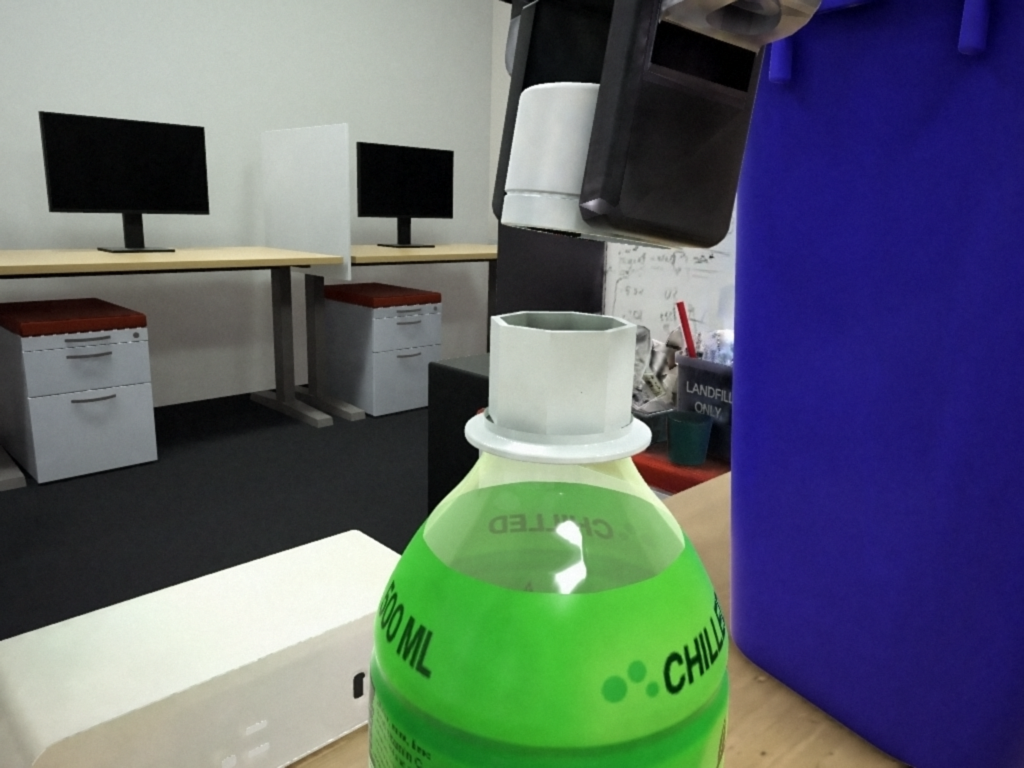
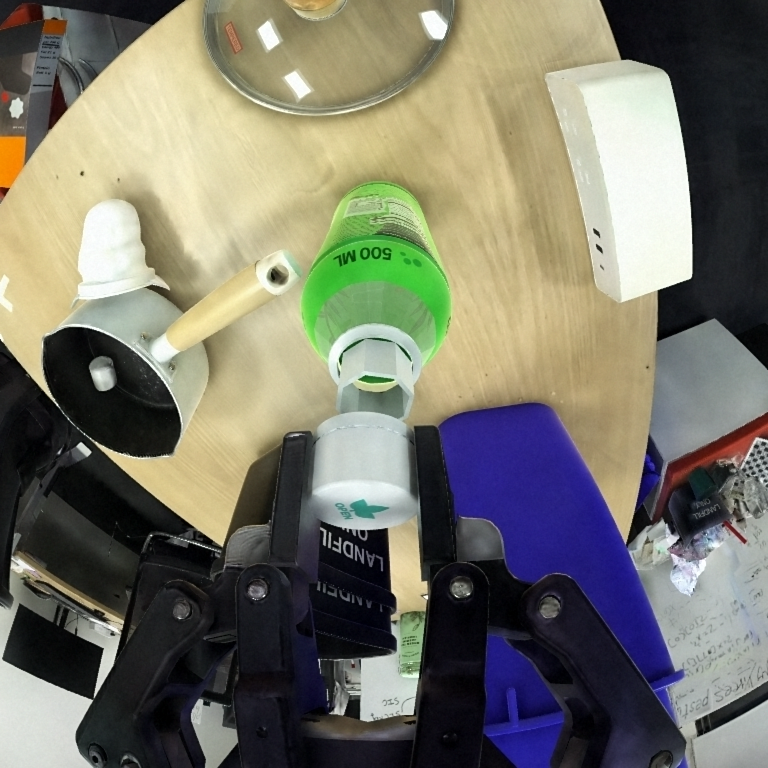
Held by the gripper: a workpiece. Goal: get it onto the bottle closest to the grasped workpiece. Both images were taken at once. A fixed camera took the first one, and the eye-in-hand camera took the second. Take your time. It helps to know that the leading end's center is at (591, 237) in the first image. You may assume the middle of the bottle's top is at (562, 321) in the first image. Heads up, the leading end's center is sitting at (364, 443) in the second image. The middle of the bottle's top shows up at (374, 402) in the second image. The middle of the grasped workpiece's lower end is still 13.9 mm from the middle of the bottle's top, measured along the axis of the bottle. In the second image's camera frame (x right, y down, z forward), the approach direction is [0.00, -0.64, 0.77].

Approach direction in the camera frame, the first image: [-0.03, 0.97, 0.23]
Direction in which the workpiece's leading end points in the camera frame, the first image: [-0.15, 0.97, 0.17]
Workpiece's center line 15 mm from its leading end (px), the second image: (363, 490)
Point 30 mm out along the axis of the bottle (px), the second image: (371, 482)
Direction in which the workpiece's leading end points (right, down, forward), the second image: [-0.01, -0.73, 0.68]
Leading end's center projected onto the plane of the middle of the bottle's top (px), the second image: (366, 410)
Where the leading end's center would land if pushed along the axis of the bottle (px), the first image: (586, 322)

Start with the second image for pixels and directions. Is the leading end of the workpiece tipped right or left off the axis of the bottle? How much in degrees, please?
Left, 1°

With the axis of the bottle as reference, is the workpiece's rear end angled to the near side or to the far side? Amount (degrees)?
Far side, 7°

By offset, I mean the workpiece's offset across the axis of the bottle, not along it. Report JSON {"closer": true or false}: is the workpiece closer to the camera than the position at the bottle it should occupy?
{"closer": false}

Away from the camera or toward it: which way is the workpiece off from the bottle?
away

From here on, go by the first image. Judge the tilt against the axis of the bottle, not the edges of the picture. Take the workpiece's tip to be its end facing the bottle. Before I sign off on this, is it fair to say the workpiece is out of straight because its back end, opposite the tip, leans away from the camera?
Yes
